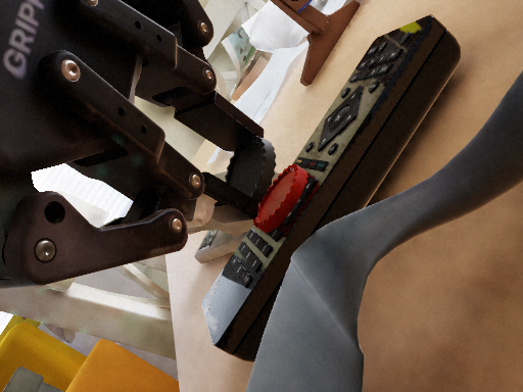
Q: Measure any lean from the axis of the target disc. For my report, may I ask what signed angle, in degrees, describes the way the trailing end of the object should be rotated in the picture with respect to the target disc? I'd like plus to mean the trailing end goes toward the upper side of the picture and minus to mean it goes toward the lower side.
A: +13°
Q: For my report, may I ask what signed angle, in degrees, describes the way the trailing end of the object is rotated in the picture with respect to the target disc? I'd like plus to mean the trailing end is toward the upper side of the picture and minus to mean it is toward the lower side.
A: -13°
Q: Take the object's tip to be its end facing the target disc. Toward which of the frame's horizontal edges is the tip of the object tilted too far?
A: Toward the top edge
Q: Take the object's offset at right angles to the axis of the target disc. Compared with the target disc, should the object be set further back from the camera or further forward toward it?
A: Further forward
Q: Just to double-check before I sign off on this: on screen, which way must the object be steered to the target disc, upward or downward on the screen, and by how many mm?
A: Downward, 2 mm
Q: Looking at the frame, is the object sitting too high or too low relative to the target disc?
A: Too high
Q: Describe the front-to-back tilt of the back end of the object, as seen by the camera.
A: Leaning toward the camera
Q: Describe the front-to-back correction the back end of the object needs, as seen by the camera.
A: Leaning away from the camera
